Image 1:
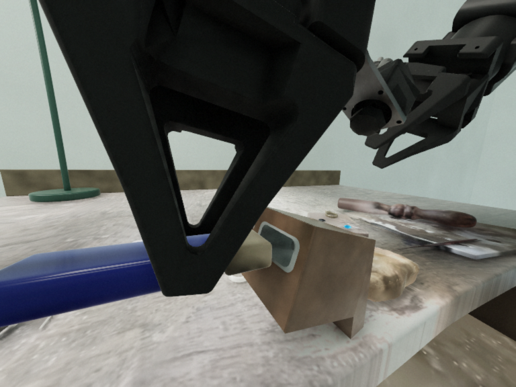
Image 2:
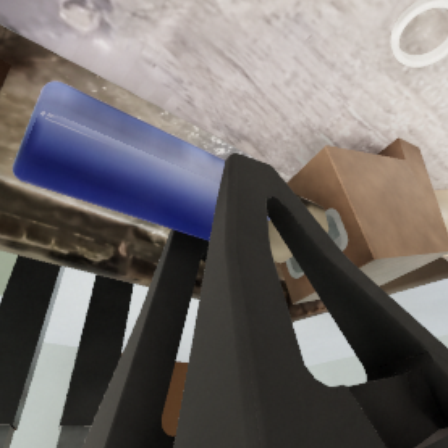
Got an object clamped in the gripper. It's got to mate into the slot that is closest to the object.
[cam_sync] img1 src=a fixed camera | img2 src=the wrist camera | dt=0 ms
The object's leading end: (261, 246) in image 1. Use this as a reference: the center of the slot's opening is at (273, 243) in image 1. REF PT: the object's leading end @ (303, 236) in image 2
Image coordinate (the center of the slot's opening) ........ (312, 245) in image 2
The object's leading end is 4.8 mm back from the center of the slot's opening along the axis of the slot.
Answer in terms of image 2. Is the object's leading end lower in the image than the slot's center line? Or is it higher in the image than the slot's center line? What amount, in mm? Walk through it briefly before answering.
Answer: Leading end at (303, 236), slot at (312, 245)
Gap along the axis ≈ 4.8 mm
Pushed straight in, it lands at (313, 235)
Its miss has a component of 9.2 px up in the image
Scale that way ≈ 2.96 px/mm
Offset = 9.2 / 2.96 = 3.1 mm
Answer: Higher, 3.1 mm

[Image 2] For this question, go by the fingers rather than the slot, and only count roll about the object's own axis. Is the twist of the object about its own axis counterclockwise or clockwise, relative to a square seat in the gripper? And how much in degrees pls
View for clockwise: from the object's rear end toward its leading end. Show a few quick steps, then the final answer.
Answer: Across its leading end, its midline runs from (280, 252) to (329, 217)
Square in the fingers, that would run from (280, 251) to (329, 218)
So it's rolled about 1° counterclockwise
Answer: Counterclockwise, 1 degree

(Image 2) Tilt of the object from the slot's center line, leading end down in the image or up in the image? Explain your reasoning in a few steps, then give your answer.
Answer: Leading end at (303, 236)
50 mm back along its center line: (162, 178)
If it were straight, that would be at (155, 241)
The difference has a component of 62.8 px up in the image
At about 4.02 px/mm, that's 62.8 / 4.02 = 15.6 mm
Its rear end leans asin(15.6 / 50) = 18° that way, so its leading end points down in the image
Answer: Down

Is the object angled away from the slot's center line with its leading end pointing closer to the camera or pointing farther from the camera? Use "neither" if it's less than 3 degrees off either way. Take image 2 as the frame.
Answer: neither

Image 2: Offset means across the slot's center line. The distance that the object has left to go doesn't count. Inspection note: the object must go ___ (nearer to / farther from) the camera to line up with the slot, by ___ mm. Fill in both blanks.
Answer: Farther from, 0.9 mm
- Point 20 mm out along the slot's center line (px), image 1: (235, 238)
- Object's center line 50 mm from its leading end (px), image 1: (129, 266)
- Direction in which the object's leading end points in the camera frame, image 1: [0.92, -0.02, 0.38]
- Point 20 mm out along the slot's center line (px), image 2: (265, 247)
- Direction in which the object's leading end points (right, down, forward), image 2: [0.77, 0.30, 0.57]
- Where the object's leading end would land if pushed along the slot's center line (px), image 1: (269, 246)

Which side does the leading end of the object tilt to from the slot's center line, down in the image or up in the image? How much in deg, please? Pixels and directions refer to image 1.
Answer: Up, 13 degrees

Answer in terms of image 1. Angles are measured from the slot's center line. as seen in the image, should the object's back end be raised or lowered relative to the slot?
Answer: it should be raised.
